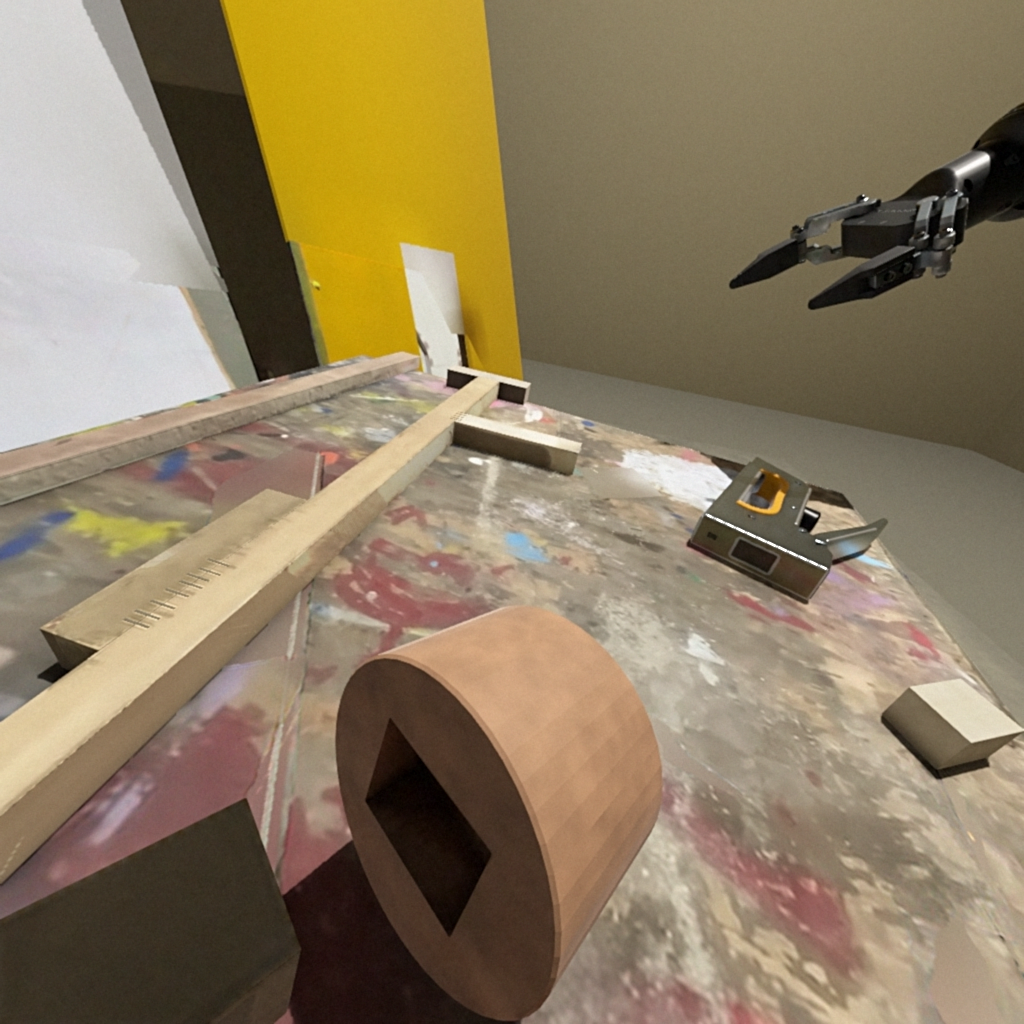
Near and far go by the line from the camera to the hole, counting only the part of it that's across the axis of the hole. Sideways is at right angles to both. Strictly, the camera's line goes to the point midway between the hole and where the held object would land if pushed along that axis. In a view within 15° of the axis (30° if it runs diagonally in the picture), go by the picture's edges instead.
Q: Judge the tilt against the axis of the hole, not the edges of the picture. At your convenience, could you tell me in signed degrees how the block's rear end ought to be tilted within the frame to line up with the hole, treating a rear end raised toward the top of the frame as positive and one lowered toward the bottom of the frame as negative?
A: -2°
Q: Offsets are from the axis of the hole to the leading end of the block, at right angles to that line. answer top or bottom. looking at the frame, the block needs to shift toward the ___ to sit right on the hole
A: bottom
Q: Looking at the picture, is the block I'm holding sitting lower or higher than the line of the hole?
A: higher
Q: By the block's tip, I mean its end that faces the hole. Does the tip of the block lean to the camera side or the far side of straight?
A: It leans to the camera side, by 3°.
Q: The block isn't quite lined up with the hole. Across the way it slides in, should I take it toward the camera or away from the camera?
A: toward
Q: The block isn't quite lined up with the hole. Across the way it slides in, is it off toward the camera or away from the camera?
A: away
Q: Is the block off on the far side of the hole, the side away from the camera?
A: Yes
